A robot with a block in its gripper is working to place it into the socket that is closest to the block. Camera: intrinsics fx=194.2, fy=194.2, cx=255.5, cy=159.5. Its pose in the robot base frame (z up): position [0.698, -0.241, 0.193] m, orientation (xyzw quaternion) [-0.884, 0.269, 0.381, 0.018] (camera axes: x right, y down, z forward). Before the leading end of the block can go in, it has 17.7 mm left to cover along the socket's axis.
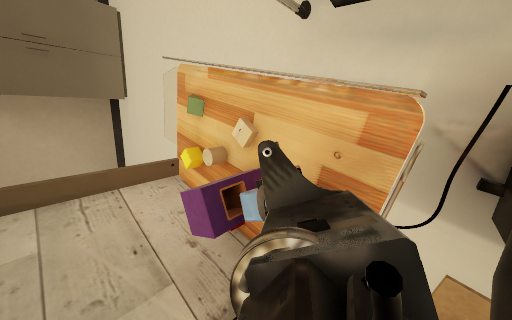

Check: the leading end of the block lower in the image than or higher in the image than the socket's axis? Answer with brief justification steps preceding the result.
Leading end at (250, 204), socket at (236, 199)
Gap along the axis ≈ 17.7 mm
Pushed straight in, it lands at (240, 204)
Its miss has a component of 5.2 px down in the image
Scale that way ≈ 0.94 px/mm
Offset = 5.2 / 0.94 = 5.5 mm
So: lower

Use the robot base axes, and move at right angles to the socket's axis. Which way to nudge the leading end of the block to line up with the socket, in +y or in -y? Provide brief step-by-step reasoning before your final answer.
Move down in the image ≈ -5.5 mm, along [-0.30, -0.92, 0.27]
Move away from the camera ≈ -4.8 mm, along [-0.08, -0.25, -0.96]
y: -5.5 × -0.92 + -4.8 × -0.25 = 6.3 mm
So: +y

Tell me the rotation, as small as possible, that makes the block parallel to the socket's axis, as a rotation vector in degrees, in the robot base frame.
[-1, -3, 0]

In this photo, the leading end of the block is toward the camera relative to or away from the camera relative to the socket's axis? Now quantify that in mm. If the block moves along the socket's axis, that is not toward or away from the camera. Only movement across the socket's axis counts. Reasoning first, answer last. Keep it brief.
Leading end at (250, 204), socket at (236, 199)
Gap along the axis ≈ 17.7 mm
Pushed straight in, it lands at (240, 204)
Its miss has a component of 3.5 px away from the camera
Scale that way ≈ 0.73 px/mm
Offset = 3.5 / 0.73 = 4.8 mm
So: away, 4.8 mm

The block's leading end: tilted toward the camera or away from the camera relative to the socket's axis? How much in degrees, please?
toward, 3°

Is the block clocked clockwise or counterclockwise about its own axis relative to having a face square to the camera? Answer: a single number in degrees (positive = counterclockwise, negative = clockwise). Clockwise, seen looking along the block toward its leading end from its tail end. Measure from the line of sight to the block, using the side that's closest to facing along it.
12

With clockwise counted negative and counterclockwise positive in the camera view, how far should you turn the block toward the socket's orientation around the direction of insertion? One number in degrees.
+6°

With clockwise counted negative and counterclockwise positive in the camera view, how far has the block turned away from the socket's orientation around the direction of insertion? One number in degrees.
-6°
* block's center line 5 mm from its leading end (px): (254, 203)
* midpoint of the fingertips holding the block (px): (291, 199)
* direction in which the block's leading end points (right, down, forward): [-0.72, 0.20, 0.66]
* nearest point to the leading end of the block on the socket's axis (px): (246, 198)
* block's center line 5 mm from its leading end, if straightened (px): (254, 203)
